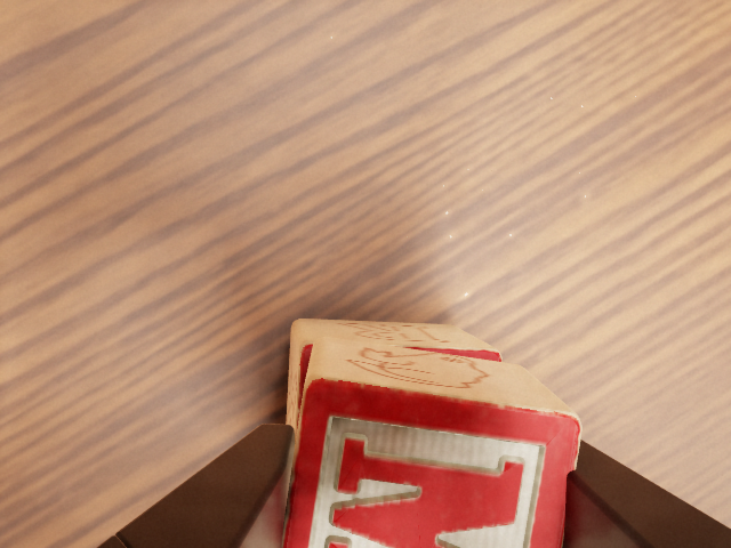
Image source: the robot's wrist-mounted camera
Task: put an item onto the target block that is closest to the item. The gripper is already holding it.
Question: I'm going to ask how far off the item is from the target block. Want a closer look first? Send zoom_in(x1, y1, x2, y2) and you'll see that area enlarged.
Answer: zoom_in(250, 118, 680, 548)
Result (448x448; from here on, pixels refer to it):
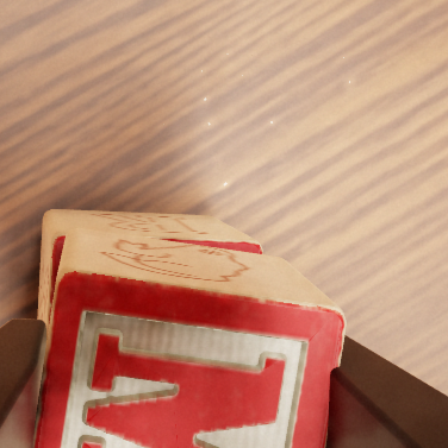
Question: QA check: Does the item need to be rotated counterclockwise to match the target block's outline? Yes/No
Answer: Yes
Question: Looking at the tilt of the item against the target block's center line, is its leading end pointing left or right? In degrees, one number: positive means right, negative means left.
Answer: 5.7
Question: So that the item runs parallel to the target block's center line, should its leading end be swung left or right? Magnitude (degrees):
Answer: Left, 5.7°
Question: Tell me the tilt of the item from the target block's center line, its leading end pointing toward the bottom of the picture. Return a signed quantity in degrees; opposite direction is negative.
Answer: -0.5
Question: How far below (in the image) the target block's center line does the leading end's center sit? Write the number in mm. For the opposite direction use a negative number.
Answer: -0.2
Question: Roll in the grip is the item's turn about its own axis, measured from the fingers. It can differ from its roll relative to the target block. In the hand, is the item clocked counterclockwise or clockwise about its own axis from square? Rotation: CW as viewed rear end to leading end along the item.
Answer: Clockwise
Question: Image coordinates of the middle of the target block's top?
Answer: (154, 343)
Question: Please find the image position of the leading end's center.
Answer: (161, 350)
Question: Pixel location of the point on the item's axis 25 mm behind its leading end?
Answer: (177, 415)
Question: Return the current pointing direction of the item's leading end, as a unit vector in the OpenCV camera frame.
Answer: [-0.03, -0.07, 1.00]
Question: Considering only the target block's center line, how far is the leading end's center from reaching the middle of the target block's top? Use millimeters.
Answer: 4.6 mm
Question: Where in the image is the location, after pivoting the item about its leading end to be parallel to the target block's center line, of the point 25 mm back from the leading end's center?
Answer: (201, 412)
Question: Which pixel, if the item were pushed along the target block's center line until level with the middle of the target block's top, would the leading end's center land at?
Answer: (155, 341)
